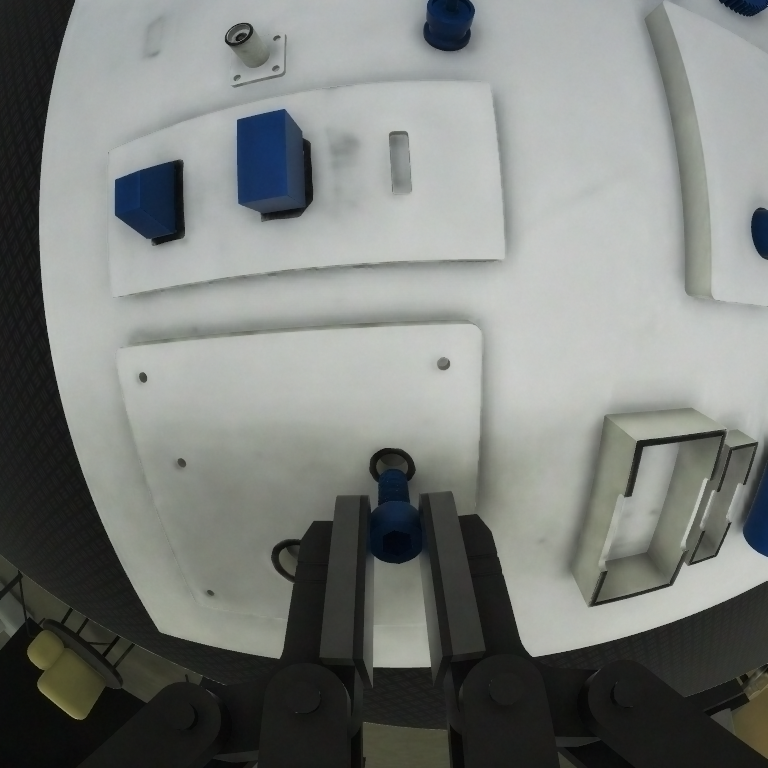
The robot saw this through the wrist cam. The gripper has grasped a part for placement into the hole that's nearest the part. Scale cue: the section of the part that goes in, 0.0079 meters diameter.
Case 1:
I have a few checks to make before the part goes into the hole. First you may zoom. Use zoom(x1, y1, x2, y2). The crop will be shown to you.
zoom(320, 420, 470, 570)
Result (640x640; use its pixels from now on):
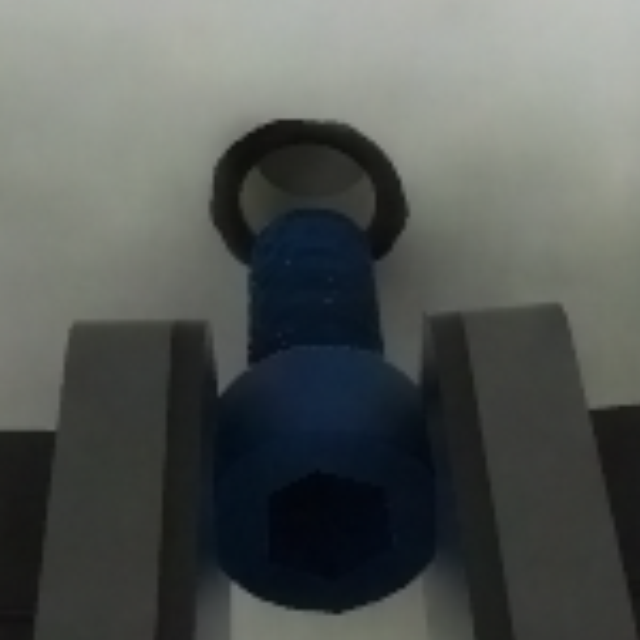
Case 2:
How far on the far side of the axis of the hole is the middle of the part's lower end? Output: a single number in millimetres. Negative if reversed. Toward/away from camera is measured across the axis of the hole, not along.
2.7
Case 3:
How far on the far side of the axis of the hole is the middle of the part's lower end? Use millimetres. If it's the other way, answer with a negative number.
2.7
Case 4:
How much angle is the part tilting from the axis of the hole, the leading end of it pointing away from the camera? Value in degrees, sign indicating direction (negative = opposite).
1.3
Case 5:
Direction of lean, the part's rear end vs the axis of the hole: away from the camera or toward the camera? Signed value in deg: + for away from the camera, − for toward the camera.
-1.3
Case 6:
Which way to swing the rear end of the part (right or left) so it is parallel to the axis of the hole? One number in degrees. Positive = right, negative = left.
-3.6
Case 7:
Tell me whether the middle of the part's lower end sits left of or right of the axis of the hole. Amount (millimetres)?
Right, 0.4 mm
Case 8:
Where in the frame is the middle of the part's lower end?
(310, 257)
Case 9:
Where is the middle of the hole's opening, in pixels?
(307, 204)
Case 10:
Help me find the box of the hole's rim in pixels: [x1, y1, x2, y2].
[239, 143, 375, 262]
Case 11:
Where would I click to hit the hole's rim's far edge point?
(303, 262)
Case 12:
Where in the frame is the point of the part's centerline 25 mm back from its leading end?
(323, 492)
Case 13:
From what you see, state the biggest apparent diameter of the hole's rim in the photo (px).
137 px
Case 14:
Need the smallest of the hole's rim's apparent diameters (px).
118 px
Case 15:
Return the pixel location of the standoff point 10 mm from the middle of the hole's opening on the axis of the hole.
(301, 284)
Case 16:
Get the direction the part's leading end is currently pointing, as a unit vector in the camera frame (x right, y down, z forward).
[-0.01, -0.26, 0.97]
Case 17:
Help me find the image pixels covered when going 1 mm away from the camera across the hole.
13.3
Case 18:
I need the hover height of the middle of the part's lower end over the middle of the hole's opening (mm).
2.2 mm
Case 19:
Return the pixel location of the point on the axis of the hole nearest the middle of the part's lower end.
(306, 220)
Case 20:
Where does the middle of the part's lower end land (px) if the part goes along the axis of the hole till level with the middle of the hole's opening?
(311, 240)
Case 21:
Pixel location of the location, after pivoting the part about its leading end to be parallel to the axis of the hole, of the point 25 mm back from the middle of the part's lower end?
(292, 499)
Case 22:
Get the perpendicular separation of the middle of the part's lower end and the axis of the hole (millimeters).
2.8 mm
